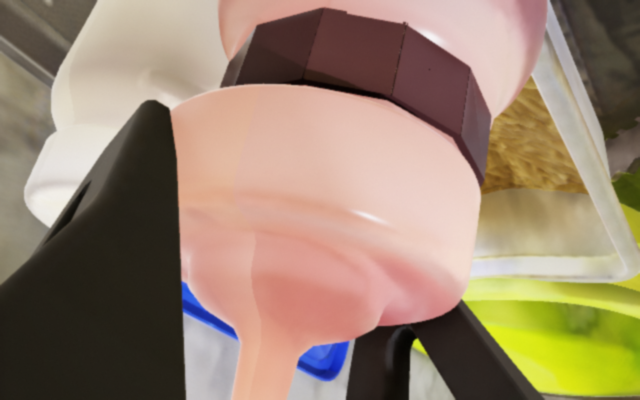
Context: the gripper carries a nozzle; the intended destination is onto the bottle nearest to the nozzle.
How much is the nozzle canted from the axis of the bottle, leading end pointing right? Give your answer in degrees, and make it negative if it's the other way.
-1
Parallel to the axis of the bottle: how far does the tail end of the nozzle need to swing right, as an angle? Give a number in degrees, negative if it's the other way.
-1
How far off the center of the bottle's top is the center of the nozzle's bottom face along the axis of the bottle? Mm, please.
5.3 mm
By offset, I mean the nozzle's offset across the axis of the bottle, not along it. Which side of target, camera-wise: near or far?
Near.
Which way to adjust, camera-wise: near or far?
Far.
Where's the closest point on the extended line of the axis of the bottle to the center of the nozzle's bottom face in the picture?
(333, 196)
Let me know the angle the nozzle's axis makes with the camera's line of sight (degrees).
63
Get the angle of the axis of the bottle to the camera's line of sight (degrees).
61
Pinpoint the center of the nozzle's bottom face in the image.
(312, 183)
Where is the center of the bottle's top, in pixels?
(339, 171)
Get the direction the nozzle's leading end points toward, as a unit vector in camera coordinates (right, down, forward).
[0.20, -0.88, 0.44]
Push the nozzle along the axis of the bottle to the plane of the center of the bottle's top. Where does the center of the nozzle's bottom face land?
(318, 157)
